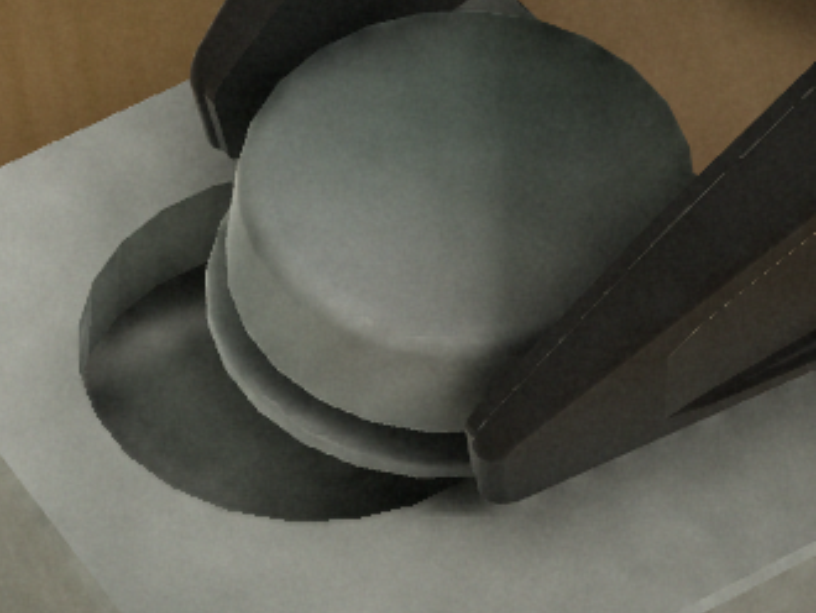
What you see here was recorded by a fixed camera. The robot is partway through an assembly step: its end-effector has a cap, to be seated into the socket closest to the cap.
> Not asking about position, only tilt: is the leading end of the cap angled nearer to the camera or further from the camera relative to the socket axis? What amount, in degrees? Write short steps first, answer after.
Leading end at [434, 295]
10 mm back along its center line: [457, 205]
If it were straight, that would be at [454, 197]
The difference has a component of 6.6 px nearer to the camera
At about 11.55 px/mm, that's 6.6 / 11.55 = 0.6 mm
Its back end leans asin(0.6 / 10) = 3° that way, so its leading end points further from the camera
=> Further, 3°
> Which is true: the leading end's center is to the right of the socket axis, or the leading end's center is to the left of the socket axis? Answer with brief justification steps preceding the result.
Leading end at [434, 295], socket at [309, 338]
Gap along the axis ≈ 2.2 mm
Pushed straight in, it lands at [430, 316]
Its miss has a component of 114.7 px to the right
Scale that way ≈ 14.99 px/mm
Offset = 114.7 / 14.99 = 7.7 mm
=> Right
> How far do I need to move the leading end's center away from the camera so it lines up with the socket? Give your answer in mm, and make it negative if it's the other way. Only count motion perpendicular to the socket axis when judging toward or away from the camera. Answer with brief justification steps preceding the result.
Leading end at [434, 295], socket at [309, 338]
Gap along the axis ≈ 2.2 mm
Pushed straight in, it lands at [430, 316]
Its miss has a component of 39.2 px further from the camera
Scale that way ≈ 11.32 px/mm
Offset = 39.2 / 11.32 = 3.5 mm
=> -3.5
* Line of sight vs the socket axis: 39°
